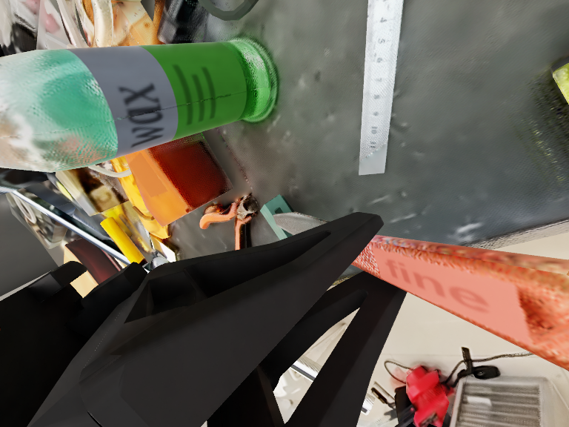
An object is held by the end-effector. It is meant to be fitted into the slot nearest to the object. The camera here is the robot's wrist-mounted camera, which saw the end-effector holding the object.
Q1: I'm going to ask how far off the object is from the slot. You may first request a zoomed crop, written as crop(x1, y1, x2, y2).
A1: crop(240, 160, 340, 260)
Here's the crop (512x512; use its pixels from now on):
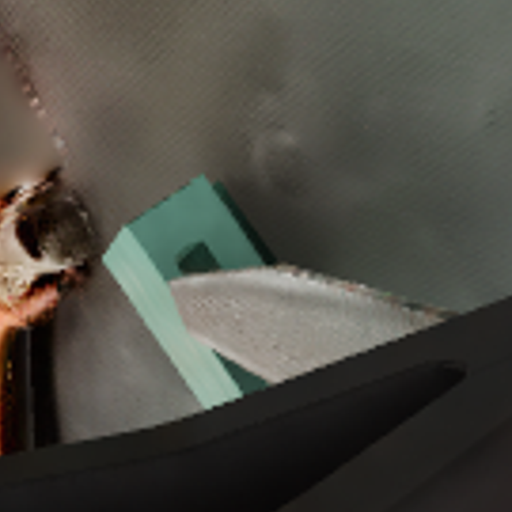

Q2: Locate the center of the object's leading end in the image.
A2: (181, 306)

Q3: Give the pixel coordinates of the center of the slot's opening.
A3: (219, 296)

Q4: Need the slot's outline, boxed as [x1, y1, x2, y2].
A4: [176, 242, 263, 350]

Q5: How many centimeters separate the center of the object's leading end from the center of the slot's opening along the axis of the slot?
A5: Can't tell exactly from nearly end-on: roughly 0 to 1.1 cm. A side view would help.

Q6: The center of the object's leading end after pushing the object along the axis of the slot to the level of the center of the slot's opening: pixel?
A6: (177, 308)

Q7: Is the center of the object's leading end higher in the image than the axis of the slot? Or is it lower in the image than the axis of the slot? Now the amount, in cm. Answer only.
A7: lower, 0.2 cm

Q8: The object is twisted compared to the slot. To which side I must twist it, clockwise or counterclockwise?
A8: Counterclockwise

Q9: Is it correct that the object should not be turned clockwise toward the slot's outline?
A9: Yes

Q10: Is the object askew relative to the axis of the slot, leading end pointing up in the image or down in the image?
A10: up

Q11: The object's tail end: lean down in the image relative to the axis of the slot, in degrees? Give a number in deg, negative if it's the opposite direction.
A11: 10

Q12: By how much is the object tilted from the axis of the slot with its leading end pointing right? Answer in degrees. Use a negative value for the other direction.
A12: -8
